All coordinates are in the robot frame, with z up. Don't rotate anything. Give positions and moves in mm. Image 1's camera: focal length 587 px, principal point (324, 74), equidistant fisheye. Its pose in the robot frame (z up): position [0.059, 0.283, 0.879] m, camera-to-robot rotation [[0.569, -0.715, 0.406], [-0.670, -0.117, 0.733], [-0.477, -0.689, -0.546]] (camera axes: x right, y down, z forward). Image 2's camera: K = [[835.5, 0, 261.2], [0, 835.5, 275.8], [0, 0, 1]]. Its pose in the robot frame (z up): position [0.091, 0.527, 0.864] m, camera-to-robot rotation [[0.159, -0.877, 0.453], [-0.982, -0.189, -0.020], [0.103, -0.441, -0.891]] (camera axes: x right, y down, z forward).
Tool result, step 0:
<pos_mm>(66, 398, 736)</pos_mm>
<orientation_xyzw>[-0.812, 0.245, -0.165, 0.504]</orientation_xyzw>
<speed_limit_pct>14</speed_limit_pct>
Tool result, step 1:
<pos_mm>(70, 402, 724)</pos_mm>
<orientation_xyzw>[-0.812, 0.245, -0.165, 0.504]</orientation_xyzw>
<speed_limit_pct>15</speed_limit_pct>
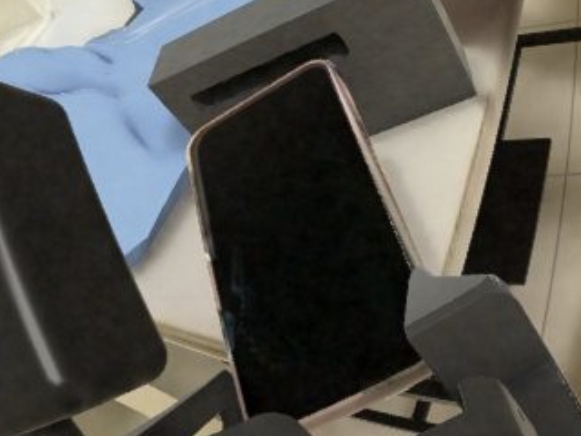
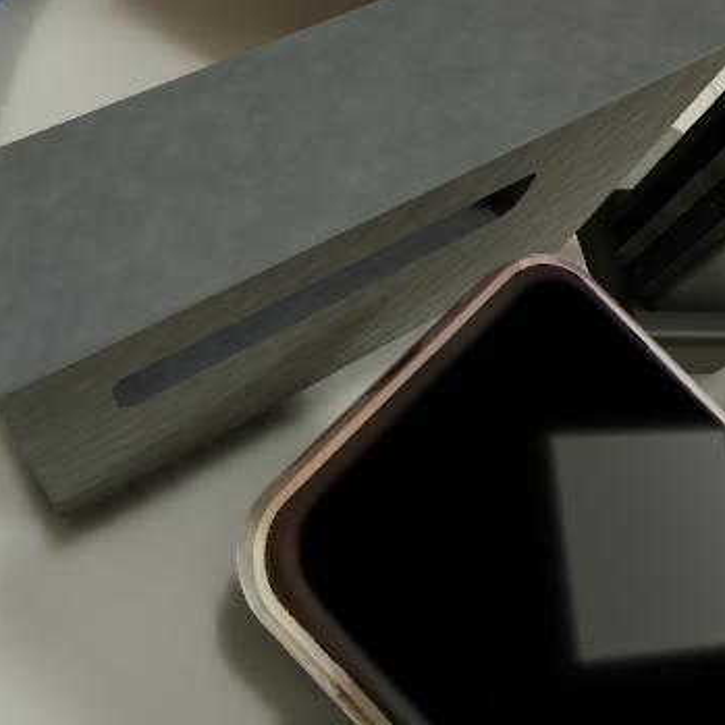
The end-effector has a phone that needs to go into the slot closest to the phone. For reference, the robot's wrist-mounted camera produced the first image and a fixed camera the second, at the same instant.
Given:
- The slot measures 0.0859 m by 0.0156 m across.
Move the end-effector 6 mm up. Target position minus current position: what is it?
(0, 0, 6)

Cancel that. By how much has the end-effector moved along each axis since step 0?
(4, 4, -12)
